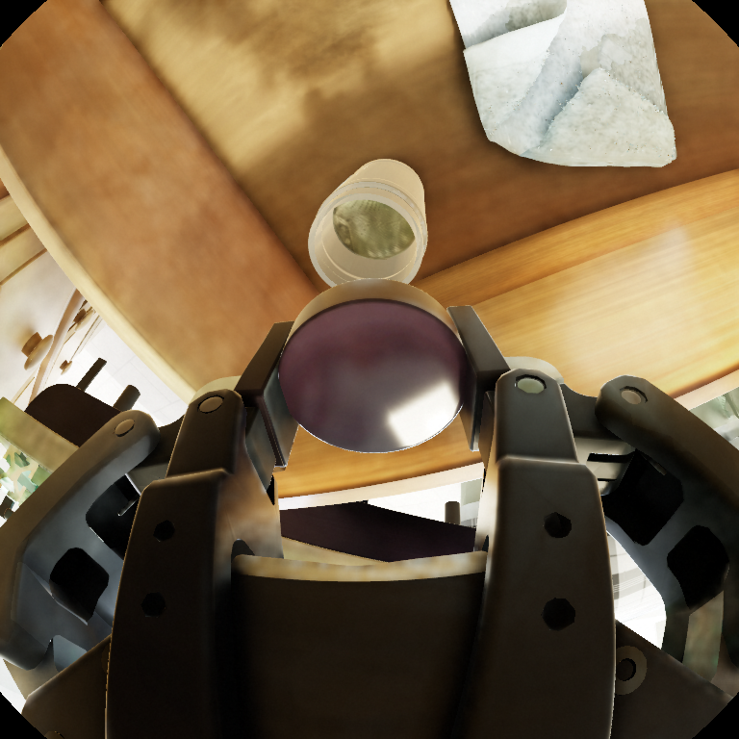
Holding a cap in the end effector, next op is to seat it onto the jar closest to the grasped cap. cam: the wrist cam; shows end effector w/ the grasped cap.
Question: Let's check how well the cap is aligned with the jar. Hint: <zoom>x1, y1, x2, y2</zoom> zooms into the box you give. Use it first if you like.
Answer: <zoom>210, 140, 550, 480</zoom>
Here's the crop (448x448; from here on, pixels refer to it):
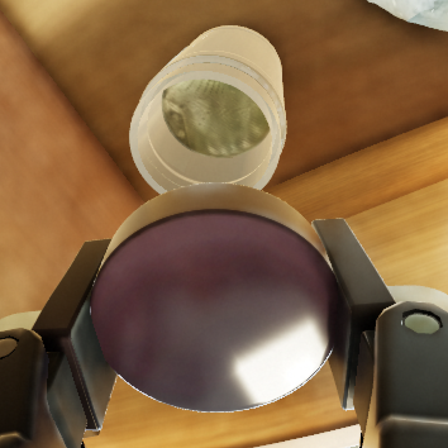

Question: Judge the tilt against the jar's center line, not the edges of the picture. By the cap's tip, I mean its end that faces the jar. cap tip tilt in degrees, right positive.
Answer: -4

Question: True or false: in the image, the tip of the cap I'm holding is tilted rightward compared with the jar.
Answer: False

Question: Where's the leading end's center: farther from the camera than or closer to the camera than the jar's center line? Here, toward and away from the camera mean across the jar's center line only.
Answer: farther

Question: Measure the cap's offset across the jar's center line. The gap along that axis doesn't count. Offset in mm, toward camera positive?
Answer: -11 mm

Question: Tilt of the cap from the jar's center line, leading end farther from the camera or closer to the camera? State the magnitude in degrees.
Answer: 8 degrees farther

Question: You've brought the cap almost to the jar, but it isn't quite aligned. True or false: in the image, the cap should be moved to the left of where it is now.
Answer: True

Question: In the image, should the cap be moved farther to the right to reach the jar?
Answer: No
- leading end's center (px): (216, 290)
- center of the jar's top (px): (203, 144)
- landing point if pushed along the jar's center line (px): (231, 192)
